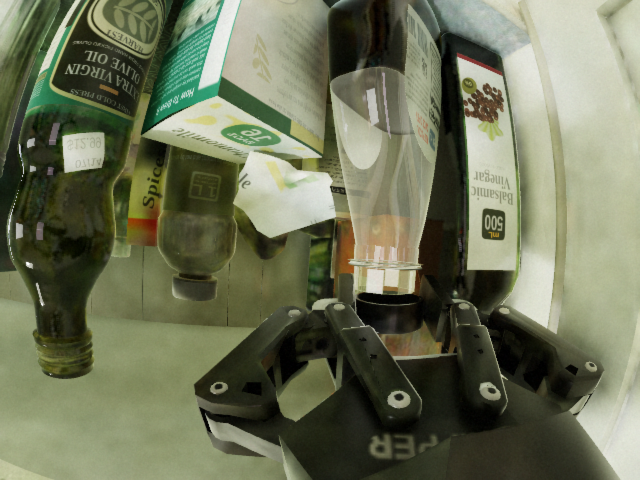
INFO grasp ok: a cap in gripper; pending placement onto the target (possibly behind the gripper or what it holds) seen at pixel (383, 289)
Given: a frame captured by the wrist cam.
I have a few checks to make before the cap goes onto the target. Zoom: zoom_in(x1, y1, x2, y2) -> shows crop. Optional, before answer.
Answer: zoom_in(330, 240, 460, 370)
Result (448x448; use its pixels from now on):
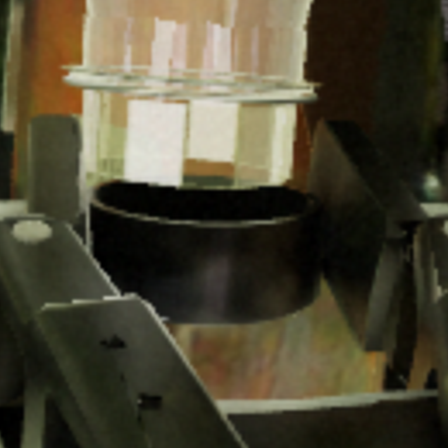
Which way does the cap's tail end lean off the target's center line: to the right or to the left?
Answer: Right
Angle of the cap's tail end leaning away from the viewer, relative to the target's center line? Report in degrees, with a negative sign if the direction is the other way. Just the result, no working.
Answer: 3
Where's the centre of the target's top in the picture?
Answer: [183, 171]
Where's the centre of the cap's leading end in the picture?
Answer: [203, 195]
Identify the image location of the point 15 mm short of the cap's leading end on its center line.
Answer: [198, 285]
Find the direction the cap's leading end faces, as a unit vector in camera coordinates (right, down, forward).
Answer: [0.01, -1.00, -0.03]
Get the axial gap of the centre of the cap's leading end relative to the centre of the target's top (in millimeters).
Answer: 3.5 mm
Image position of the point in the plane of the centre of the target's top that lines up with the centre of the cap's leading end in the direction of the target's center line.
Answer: [205, 173]
